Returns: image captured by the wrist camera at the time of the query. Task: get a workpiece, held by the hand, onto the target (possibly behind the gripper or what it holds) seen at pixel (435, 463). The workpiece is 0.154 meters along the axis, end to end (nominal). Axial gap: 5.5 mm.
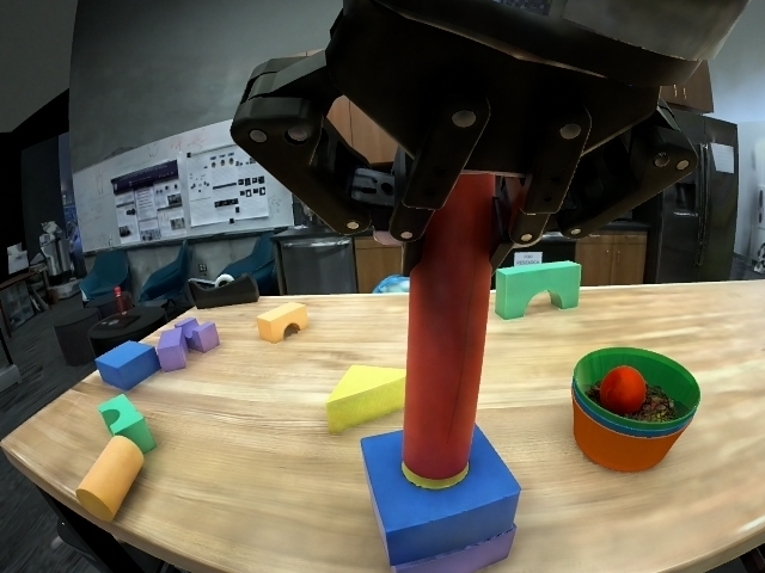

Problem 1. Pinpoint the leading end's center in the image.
(435,457)

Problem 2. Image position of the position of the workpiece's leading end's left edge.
(402,455)

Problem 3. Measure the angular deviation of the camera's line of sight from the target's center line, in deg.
44°

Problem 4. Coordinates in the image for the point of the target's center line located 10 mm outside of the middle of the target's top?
(435,451)

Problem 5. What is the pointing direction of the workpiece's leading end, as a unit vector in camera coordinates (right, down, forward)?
[-0.01, 0.97, 0.26]

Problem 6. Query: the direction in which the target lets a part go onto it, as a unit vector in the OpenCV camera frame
[0.08, 0.95, 0.29]

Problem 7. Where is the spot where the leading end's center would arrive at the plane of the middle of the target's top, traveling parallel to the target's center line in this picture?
(435,464)

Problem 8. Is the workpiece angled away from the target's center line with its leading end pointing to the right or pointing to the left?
left

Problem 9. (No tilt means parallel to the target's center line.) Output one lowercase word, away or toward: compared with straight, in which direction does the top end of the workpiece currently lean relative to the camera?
away

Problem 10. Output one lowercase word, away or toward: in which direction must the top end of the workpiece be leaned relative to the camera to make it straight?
toward
